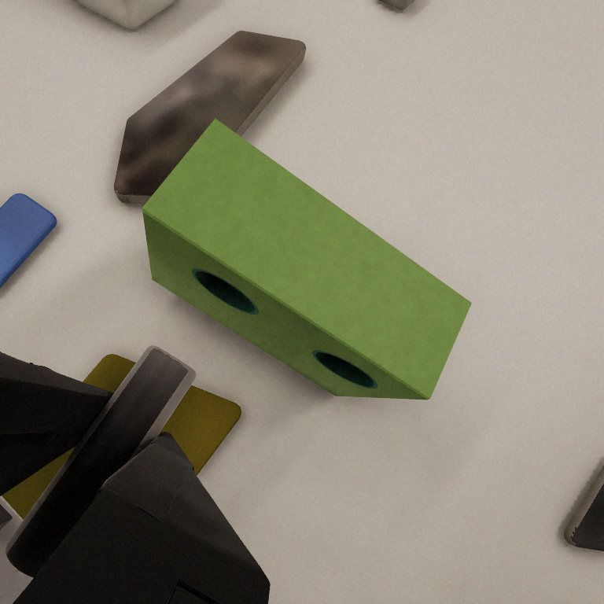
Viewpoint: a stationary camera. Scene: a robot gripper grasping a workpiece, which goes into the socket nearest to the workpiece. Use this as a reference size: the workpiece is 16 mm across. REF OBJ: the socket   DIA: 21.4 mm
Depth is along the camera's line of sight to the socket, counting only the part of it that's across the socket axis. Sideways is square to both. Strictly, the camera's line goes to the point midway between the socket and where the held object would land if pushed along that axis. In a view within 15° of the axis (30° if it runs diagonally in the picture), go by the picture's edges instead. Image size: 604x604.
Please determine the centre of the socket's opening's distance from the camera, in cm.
13.2 cm

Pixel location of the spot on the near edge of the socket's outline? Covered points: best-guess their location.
(230,284)

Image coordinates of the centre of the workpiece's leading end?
(175,357)

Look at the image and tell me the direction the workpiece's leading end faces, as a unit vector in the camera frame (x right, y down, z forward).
[0.50, -0.82, 0.29]

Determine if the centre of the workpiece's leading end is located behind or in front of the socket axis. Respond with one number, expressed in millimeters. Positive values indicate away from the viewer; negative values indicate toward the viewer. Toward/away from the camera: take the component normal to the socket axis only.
-1.5

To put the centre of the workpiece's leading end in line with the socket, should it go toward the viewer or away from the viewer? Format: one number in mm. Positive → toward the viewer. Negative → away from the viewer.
-1.5

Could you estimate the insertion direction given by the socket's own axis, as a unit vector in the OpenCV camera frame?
[0.48, -0.81, 0.32]

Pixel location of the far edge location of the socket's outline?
(220,299)

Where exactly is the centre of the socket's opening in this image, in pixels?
(225,292)

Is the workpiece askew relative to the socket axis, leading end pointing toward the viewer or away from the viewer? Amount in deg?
2° toward

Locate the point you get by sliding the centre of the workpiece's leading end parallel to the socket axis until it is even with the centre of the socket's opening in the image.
(221,288)

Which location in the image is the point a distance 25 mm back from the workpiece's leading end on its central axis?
(120,437)
